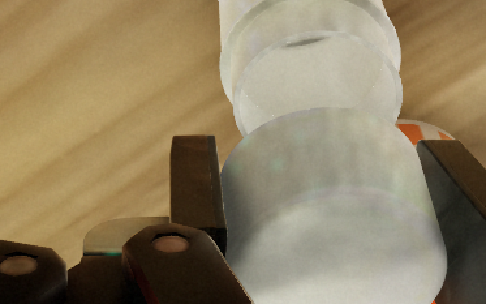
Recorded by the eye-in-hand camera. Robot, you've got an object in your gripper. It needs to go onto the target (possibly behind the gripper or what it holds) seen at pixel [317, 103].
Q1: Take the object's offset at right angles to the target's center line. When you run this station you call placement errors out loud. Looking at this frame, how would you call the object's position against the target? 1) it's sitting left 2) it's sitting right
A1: 1
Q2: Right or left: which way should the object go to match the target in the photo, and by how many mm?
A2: Right, 2.6 mm
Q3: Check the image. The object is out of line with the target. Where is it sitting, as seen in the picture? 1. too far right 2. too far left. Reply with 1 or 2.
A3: 2
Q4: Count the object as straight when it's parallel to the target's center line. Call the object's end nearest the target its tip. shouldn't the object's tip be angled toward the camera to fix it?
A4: no
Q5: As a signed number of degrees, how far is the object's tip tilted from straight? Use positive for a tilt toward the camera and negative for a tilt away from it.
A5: +4°
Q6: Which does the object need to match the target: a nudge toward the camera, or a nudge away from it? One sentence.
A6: It needs a nudge toward the camera.
